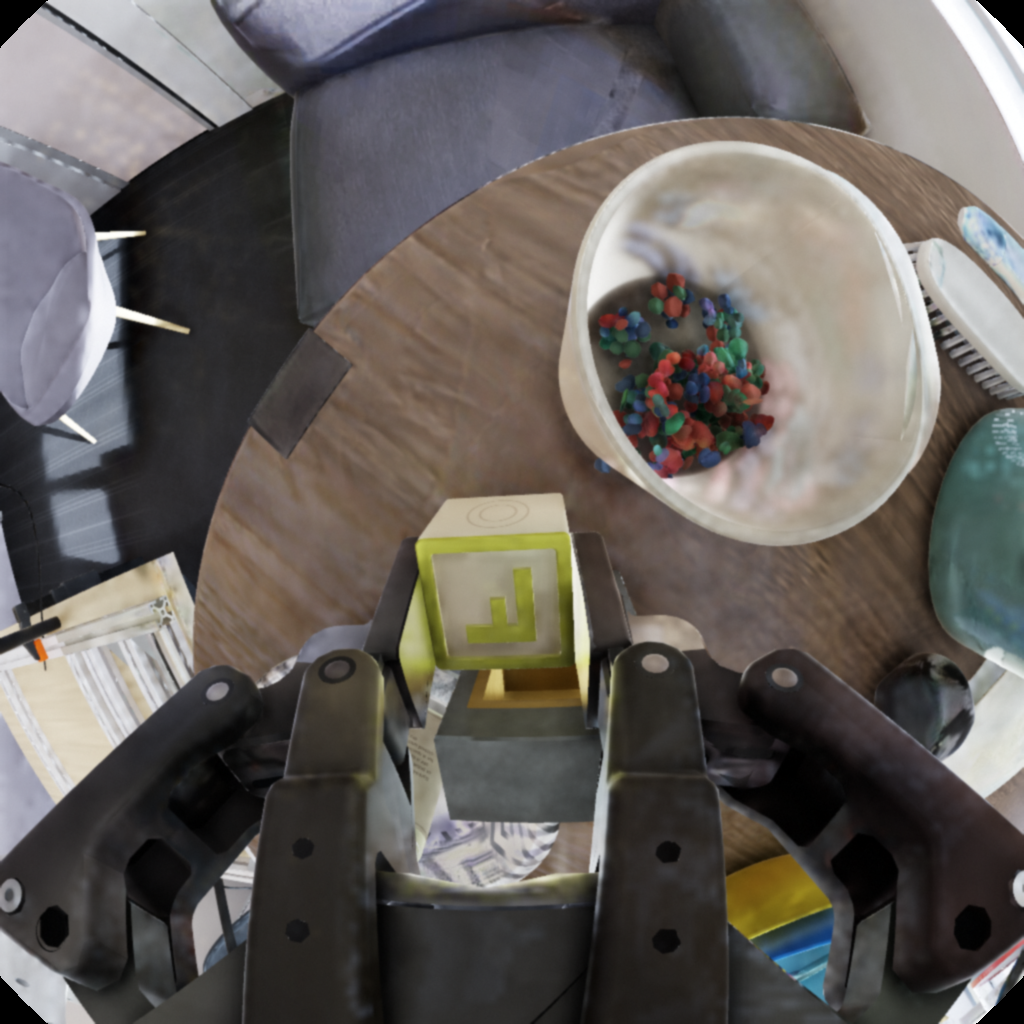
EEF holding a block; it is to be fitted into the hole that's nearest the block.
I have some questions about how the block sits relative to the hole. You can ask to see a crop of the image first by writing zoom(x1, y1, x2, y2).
zoom(320, 430, 730, 840)
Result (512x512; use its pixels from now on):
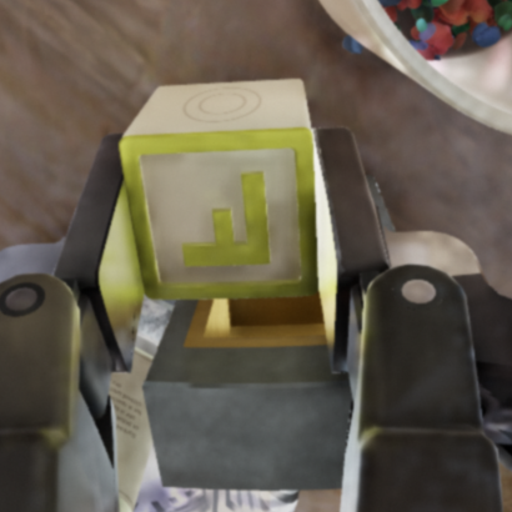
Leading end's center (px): (236, 252)
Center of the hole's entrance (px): (289, 293)
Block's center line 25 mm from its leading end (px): (226, 125)
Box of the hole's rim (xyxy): [203, 255, 373, 337]
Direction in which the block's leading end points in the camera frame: [0.07, 0.96, 0.28]
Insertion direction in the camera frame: [0.07, 0.98, 0.17]
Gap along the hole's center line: 11 mm
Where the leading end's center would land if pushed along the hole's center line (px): (241, 304)

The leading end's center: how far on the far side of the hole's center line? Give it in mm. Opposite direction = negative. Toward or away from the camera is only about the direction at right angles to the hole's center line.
-3

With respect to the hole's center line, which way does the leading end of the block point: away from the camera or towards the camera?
Away

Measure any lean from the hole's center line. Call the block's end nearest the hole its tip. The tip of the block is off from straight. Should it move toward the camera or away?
toward

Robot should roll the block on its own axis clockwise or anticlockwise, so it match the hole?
clockwise

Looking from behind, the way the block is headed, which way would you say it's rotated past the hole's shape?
Counterclockwise.

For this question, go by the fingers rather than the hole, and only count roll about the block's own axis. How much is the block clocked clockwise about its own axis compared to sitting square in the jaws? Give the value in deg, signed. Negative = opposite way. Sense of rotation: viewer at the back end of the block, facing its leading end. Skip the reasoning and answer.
3
